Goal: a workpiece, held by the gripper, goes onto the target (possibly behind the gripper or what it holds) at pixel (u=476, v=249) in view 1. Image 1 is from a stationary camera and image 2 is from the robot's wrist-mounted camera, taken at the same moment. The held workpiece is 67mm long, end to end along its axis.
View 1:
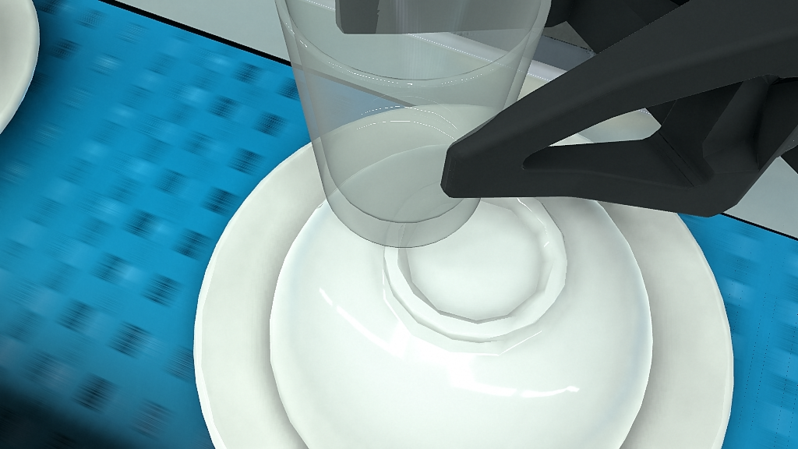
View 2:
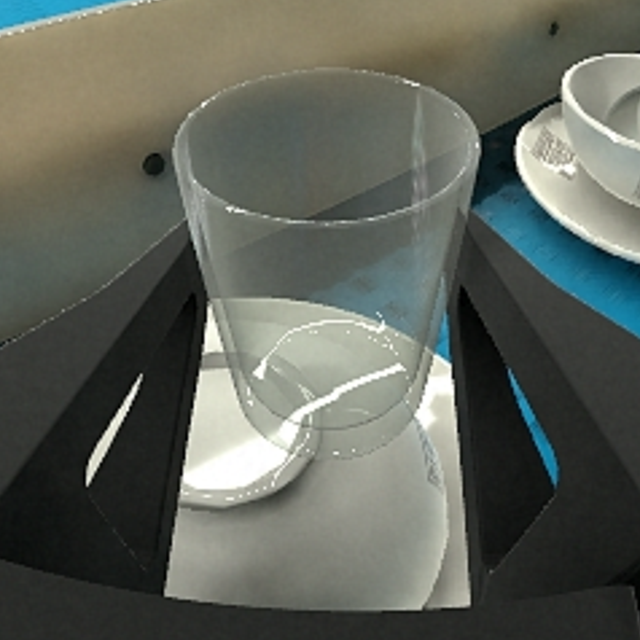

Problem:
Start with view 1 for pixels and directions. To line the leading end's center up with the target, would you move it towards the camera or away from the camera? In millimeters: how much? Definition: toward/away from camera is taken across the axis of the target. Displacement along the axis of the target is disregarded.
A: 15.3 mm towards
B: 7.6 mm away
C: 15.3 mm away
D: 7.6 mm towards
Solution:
A

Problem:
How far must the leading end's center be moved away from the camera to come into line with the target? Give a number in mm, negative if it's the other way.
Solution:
-15.3

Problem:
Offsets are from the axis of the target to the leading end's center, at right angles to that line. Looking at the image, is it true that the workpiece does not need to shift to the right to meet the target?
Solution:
No

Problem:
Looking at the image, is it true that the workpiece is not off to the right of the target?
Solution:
Yes

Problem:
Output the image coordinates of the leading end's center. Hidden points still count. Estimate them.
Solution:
(403, 181)

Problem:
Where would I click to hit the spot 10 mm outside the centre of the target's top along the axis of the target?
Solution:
(481, 230)

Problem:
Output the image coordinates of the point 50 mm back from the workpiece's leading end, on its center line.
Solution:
(409, 43)

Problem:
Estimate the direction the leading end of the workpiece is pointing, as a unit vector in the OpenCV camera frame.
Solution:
[-0.02, 0.48, 0.87]

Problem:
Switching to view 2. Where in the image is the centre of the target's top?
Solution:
(217, 416)

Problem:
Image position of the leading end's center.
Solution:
(330, 388)

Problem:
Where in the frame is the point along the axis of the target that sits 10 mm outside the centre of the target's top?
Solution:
(211, 391)

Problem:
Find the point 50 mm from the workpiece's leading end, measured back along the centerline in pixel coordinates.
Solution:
(328, 214)

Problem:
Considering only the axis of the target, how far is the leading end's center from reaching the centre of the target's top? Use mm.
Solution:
2.7 mm

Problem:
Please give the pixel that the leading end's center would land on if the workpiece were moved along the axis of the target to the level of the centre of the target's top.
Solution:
(330, 395)

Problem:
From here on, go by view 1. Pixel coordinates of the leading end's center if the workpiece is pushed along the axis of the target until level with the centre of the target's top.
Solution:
(402, 187)

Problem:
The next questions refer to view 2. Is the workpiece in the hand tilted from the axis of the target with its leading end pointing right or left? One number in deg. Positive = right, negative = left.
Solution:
1
